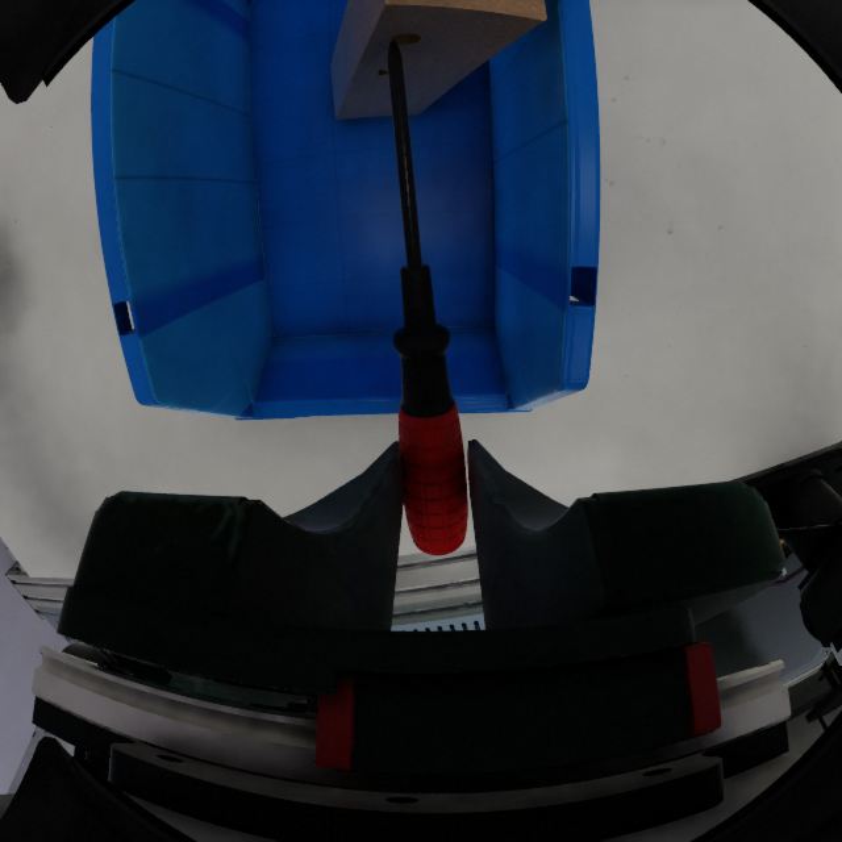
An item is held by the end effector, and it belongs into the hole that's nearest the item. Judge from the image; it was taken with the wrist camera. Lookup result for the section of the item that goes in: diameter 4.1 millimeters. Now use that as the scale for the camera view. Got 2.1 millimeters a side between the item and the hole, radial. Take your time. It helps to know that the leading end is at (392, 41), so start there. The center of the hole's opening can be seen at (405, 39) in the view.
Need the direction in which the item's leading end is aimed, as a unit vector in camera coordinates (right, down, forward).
[-0.09, -0.87, -0.48]
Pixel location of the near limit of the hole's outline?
(405, 33)
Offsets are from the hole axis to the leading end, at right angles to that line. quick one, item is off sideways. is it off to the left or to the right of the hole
to the left
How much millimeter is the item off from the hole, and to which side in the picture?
3.4 mm to the left
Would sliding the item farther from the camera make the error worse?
No
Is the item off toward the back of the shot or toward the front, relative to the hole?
Toward the front
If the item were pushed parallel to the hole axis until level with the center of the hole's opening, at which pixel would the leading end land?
(392, 35)
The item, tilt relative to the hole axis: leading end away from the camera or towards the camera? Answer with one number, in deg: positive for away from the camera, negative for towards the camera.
-2
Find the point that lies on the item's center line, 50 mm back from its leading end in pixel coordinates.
(409, 214)
